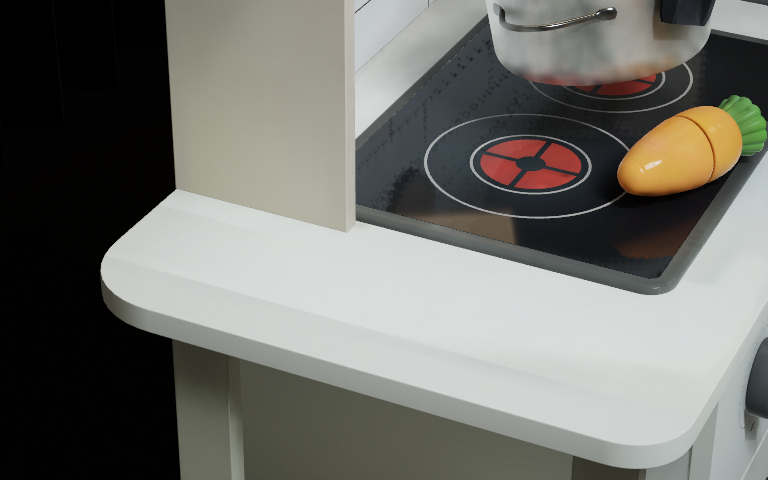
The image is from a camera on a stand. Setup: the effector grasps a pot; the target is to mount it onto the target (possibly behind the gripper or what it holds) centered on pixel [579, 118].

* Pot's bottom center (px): (604, 56)
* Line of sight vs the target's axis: 62°
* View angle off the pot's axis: 72°
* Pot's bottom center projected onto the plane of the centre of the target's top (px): (599, 125)
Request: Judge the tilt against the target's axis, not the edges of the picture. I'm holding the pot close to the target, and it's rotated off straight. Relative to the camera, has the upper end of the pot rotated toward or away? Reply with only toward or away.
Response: away
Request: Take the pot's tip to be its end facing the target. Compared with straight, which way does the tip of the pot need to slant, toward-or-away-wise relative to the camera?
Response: Away from the camera
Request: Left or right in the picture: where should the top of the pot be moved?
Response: Right
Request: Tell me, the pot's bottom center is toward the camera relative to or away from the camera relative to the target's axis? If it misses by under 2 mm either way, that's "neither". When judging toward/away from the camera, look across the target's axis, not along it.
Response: Toward
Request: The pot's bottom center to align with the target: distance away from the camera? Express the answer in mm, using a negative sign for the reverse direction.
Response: 6.6
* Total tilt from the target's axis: 12°
